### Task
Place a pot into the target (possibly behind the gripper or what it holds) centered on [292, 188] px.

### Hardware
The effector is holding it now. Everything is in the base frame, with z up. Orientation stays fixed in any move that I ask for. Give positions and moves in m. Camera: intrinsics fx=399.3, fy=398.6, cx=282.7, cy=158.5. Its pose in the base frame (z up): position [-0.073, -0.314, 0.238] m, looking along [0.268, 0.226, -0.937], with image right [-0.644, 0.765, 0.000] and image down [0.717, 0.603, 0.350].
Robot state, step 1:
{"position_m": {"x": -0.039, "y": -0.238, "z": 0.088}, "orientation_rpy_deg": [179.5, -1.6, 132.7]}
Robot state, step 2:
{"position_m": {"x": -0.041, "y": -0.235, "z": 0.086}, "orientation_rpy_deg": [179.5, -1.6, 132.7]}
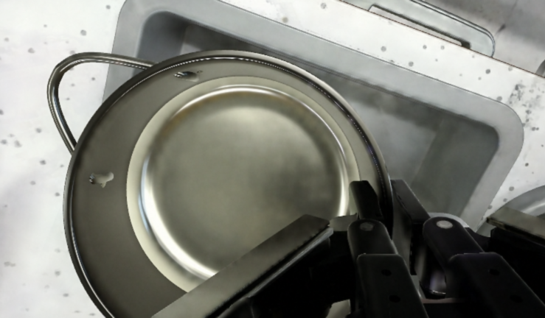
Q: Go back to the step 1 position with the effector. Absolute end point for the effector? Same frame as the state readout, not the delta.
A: {"x": -0.039, "y": -0.238, "z": 0.088}

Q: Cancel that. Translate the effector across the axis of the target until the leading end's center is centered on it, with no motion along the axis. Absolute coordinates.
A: {"x": -0.044, "y": -0.204, "z": 0.086}

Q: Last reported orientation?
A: [179.5, -1.6, 132.7]
